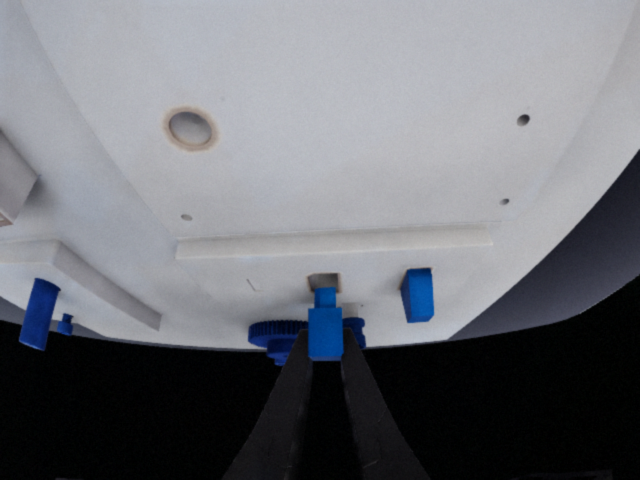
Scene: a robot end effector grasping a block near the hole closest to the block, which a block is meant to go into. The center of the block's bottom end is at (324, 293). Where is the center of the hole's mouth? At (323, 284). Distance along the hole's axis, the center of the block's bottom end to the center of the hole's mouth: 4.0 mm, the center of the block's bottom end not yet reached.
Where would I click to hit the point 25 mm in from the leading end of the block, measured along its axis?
(325, 356)
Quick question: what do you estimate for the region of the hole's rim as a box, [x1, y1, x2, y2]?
[308, 273, 338, 293]
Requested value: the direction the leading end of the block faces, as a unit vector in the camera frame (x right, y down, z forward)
[-0.01, -0.89, 0.45]
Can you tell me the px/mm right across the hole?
2.5
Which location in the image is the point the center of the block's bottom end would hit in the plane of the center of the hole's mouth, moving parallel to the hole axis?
(324, 284)
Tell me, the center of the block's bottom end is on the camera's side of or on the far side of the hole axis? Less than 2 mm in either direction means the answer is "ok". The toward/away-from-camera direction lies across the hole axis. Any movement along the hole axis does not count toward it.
ok
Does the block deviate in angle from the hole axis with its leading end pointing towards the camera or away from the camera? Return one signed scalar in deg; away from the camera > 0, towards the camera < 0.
-4
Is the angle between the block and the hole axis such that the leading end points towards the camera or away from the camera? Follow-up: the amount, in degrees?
towards, 4 degrees
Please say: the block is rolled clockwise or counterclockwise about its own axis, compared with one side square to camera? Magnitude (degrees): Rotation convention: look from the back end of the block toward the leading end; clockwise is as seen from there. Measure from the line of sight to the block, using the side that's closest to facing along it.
clockwise, 1 degree
